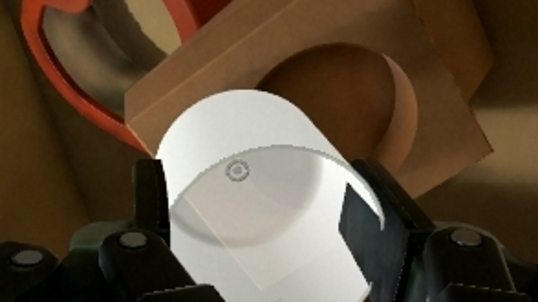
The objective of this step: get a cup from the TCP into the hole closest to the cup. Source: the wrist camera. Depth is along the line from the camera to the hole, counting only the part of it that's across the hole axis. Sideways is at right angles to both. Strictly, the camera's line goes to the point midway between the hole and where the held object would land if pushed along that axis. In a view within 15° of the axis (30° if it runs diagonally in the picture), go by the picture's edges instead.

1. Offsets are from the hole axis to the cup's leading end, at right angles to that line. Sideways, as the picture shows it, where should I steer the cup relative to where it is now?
Further right
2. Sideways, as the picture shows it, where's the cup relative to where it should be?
Too far left
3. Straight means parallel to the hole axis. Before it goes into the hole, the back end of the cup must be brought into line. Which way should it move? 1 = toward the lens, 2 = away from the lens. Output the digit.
2
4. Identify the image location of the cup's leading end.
(237, 169)
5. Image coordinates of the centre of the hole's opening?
(327, 132)
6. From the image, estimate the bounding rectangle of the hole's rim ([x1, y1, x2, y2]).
[238, 43, 417, 210]
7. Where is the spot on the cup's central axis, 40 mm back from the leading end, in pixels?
(263, 236)
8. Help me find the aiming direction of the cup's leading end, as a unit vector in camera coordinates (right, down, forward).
[0.00, -0.45, 0.89]
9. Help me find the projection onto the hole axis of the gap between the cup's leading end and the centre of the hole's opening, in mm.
3.9 mm
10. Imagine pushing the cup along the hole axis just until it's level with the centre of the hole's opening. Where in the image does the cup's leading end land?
(235, 163)
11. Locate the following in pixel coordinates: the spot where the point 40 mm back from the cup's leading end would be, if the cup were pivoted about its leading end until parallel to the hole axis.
(263, 246)
